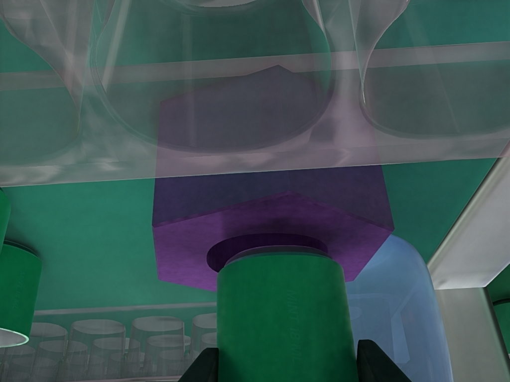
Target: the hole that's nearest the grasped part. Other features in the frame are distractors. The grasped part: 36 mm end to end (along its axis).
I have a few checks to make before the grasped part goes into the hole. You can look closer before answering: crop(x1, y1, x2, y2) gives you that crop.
crop(130, 92, 420, 382)
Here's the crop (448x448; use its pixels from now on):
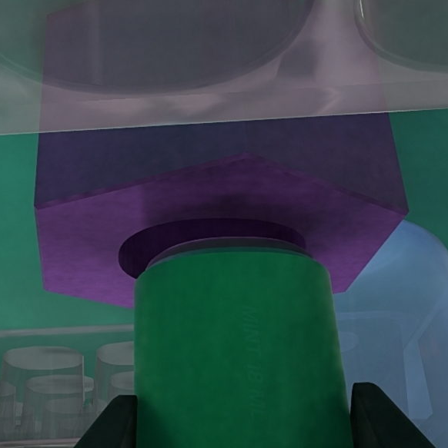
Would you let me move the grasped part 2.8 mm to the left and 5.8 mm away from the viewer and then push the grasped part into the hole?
Yes. It's already straight, so go ahead.
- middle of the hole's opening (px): (211, 256)
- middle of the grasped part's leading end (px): (229, 261)
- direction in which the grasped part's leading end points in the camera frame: [-0.04, -0.86, 0.51]
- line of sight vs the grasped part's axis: 67°
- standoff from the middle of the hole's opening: 3.6 mm
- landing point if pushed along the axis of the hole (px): (227, 241)
